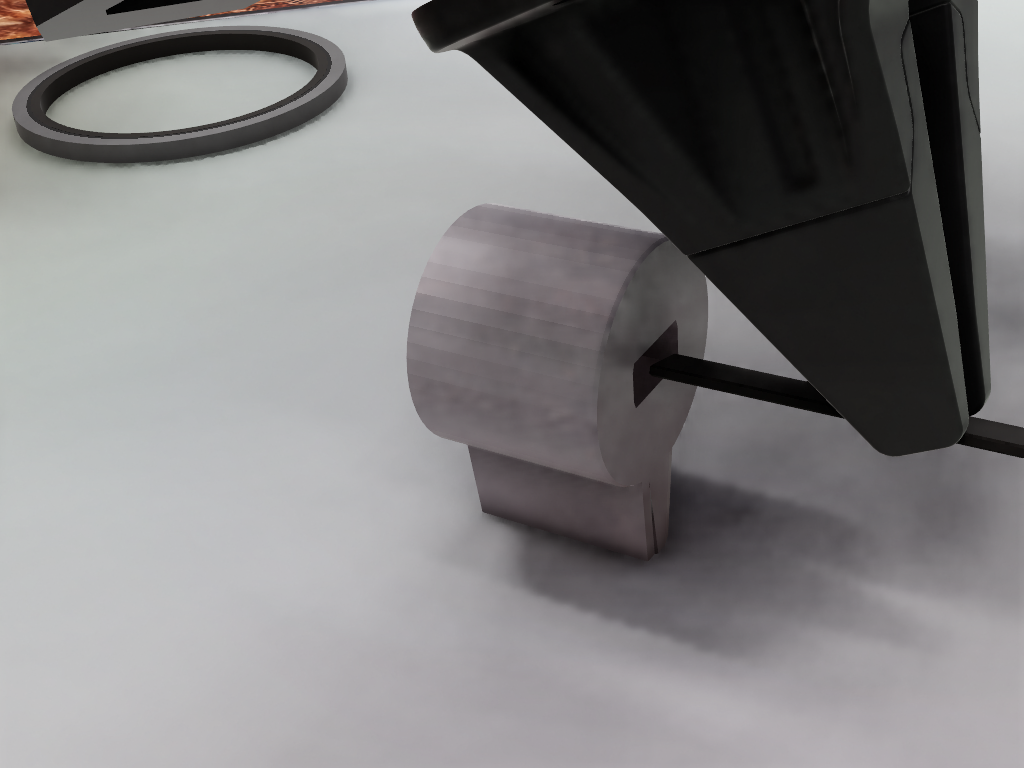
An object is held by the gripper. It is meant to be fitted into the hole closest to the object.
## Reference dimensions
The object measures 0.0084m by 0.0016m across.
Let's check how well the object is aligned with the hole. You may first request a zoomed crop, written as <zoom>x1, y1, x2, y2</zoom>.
<zoom>600, 230, 870, 500</zoom>
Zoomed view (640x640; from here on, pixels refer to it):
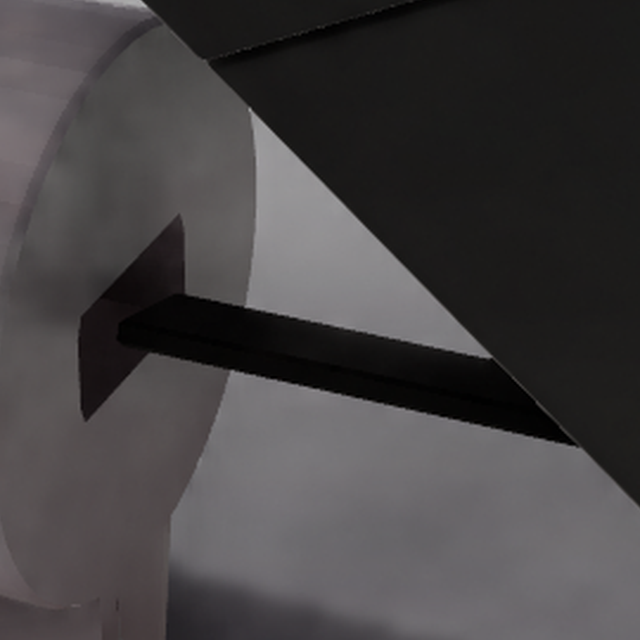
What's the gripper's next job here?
Roll the object 18° anticlockwise, as seen from its rear end. Then slide it straight in.
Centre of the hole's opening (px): (133, 316)
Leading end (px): (144, 317)
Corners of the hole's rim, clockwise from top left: (183, 208), (185, 312), (81, 427), (77, 320)
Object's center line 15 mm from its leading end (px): (388, 370)
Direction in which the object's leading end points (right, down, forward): [-0.87, -0.21, 0.45]
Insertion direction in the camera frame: [-0.86, -0.21, 0.47]
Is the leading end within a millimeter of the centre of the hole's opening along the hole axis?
Yes
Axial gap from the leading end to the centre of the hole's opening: 0.8 mm
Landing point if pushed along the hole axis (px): (132, 315)
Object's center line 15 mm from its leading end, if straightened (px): (385, 372)
